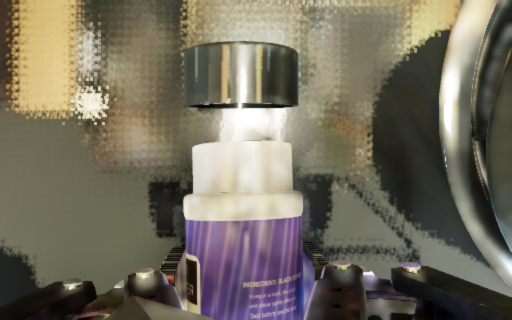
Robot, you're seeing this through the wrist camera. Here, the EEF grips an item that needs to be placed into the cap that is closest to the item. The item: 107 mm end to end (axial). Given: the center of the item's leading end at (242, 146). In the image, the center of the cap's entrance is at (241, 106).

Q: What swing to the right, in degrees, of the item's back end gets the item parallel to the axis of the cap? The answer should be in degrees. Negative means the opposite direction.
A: -1

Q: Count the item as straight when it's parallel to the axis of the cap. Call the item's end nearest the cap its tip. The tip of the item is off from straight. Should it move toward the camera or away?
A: toward

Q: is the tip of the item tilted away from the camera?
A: yes

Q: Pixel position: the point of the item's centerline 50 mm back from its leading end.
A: (245, 277)

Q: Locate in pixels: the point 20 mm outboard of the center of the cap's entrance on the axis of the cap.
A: (241, 157)

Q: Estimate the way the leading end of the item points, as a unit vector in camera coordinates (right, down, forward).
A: [-0.03, -1.00, 0.08]

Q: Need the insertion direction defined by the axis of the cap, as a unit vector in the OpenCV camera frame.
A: [0.00, -1.00, -0.09]

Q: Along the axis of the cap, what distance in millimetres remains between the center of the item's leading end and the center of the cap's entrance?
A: 16 mm

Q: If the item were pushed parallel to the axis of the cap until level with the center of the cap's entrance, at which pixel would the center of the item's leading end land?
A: (242, 106)

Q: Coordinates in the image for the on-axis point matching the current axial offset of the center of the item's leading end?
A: (241, 146)
